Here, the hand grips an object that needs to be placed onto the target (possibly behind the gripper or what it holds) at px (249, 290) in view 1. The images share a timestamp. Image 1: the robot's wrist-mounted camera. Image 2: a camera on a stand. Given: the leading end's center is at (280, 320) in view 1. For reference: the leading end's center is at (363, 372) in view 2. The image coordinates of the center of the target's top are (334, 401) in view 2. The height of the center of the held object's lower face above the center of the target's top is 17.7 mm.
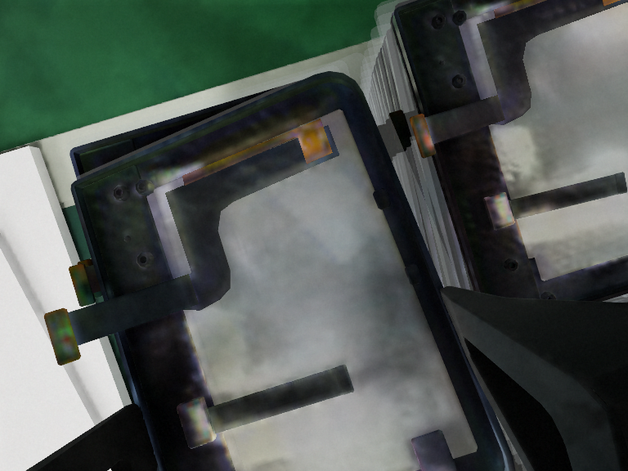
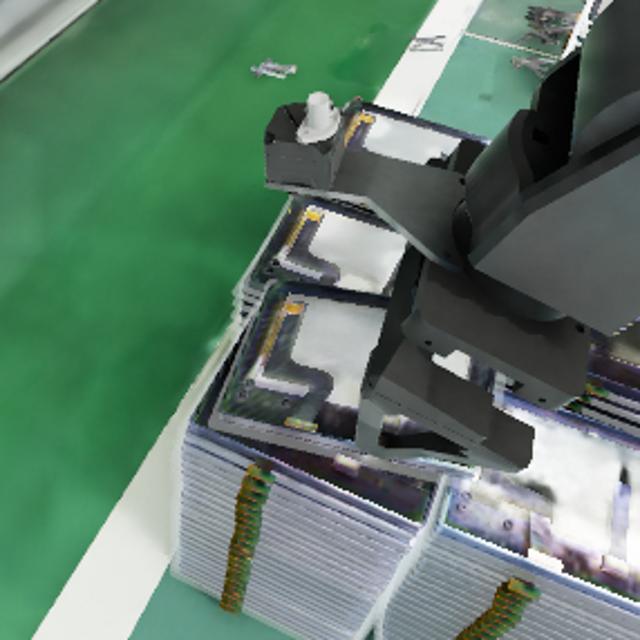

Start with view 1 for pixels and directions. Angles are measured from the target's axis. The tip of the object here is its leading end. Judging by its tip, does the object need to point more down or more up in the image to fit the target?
up

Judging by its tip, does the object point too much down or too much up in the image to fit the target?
down

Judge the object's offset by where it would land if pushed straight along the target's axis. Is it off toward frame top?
No

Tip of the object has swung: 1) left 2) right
2

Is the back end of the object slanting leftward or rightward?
It slants leftward.

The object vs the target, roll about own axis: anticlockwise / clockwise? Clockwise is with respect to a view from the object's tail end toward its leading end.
Anticlockwise

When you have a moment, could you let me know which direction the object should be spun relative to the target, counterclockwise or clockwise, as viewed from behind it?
Clockwise

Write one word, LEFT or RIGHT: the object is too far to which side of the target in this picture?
RIGHT
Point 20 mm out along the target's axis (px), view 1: (235, 302)
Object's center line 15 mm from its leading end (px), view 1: (266, 325)
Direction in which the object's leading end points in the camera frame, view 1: [0.17, 0.09, 0.98]
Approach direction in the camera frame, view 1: [0.05, -0.06, 1.00]
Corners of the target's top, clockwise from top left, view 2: (261, 299), (474, 382), (425, 530), (186, 422)
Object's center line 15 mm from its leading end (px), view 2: (362, 354)
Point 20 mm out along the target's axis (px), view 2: (339, 378)
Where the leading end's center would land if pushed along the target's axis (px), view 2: (357, 392)
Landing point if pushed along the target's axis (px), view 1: (287, 307)

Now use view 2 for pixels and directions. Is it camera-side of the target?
No.

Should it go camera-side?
Yes.
